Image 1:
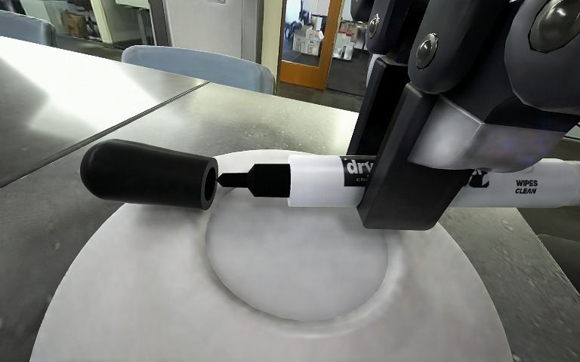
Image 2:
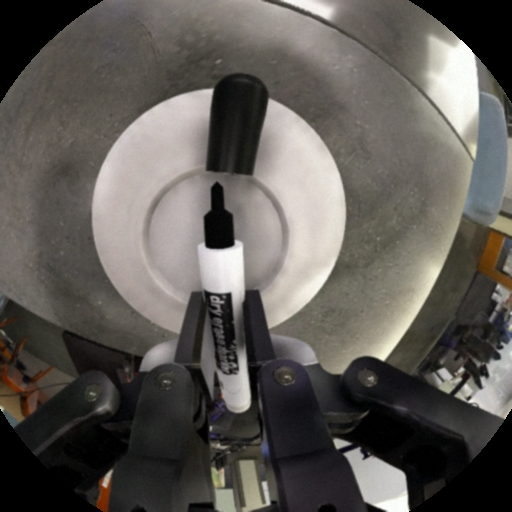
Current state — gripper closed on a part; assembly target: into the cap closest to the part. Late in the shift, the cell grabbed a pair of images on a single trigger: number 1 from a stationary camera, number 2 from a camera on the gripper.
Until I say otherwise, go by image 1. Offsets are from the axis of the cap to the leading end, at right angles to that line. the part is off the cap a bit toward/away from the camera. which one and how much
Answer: toward, 6.0 mm

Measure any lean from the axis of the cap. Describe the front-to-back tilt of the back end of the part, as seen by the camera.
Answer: Leaning away from the camera

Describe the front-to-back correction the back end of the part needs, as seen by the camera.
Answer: Leaning toward the camera

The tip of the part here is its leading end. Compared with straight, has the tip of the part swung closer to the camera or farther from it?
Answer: closer

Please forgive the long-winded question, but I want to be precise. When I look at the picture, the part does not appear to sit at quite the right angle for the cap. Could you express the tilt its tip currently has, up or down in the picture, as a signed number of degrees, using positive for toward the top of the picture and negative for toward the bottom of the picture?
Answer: -8°

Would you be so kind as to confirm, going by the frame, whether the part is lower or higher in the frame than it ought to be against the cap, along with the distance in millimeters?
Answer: Higher, 1.4 mm
